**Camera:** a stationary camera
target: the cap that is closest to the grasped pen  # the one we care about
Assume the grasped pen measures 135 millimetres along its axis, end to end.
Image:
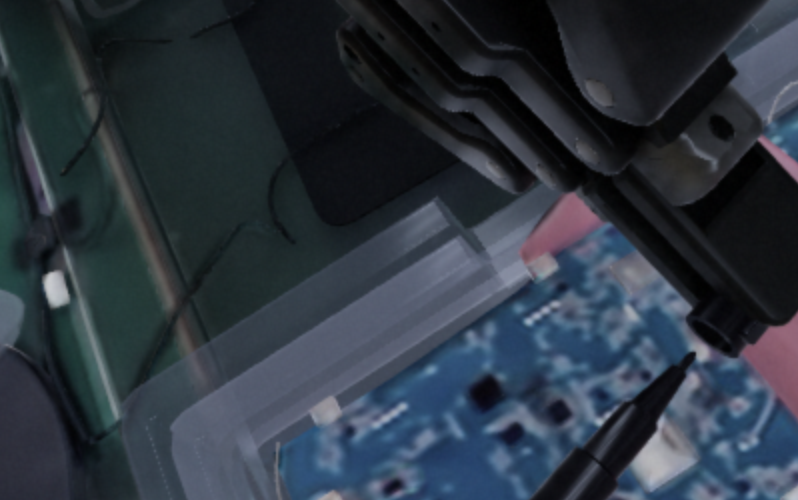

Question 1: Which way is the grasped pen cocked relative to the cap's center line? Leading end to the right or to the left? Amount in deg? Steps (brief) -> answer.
Leading end at (695, 352)
30 mm back along its center line: (583, 481)
If it were straight, that would be at (581, 480)
The difference has a component of 2.2 px to the right
At about 6.22 px/mm, that's 2.2 / 6.22 = 0.4 mm
Its back end leans asin(0.4 / 30) = 1° that way, so its leading end points to the left
=> 1° left

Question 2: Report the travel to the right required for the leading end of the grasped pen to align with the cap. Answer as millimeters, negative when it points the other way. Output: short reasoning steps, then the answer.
Leading end at (695, 352), cap at (711, 336)
Gap along the axis ≈ 3.7 mm
Pushed straight in, it lands at (708, 337)
Its miss has a component of 2.2 px to the left
Scale that way ≈ 5.98 px/mm
Offset = 2.2 / 5.98 = 0.4 mm
=> +0.4

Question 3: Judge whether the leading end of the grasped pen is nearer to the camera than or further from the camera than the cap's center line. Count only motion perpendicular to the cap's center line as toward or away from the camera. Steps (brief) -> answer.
Leading end at (695, 352), cap at (711, 336)
Gap along the axis ≈ 3.7 mm
Pushed straight in, it lands at (708, 337)
Its miss has a component of 3.1 px further from the camera
Scale that way ≈ 1.77 px/mm
Offset = 3.1 / 1.77 = 1.8 mm
=> Further

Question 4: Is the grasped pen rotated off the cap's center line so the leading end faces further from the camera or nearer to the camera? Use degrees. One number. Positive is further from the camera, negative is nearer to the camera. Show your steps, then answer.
If it were straight, the grasped pen would be seen about 74° from end-on
It's seen about 74° from end-on
Its back end leans 74 - 74 = 0°
=> 0
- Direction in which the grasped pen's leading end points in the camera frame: [0.68, -0.71, 0.18]
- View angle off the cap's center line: 72°
